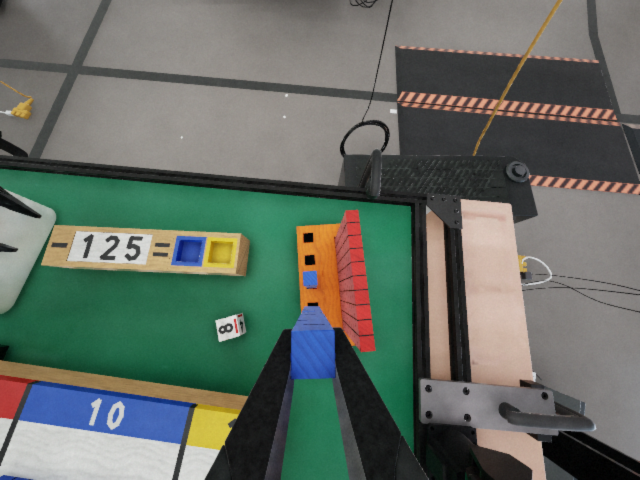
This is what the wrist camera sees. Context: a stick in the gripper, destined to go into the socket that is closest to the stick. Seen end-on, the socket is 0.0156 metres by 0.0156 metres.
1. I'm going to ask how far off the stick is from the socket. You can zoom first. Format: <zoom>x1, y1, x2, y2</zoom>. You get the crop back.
<zoom>290, 250, 390, 350</zoom>
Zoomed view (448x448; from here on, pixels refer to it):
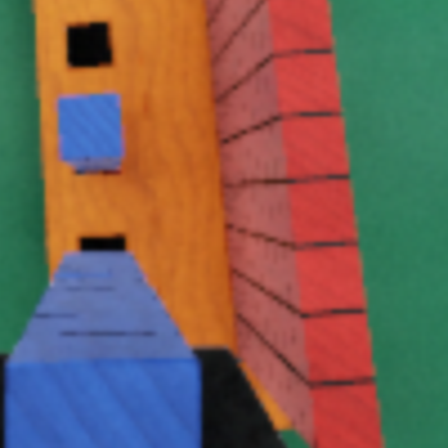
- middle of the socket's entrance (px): [103, 260]
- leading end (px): [98, 286]
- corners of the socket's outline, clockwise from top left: [76, 236], [125, 232], [129, 284], [79, 288]
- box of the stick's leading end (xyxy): [64, 251, 132, 323]
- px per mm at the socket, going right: 3.0
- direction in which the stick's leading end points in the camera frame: [-0.04, 0.24, 0.97]
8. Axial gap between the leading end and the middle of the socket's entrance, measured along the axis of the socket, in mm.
Hard to tell from nearly end-on: about 115 to 150 mm. A look from the side would help.
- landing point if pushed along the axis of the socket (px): [103, 251]
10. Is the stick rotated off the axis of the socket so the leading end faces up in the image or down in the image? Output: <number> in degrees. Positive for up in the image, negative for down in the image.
-0.3
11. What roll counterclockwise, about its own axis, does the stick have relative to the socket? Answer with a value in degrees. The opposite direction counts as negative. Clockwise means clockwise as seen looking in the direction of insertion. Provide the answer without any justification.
-3.7
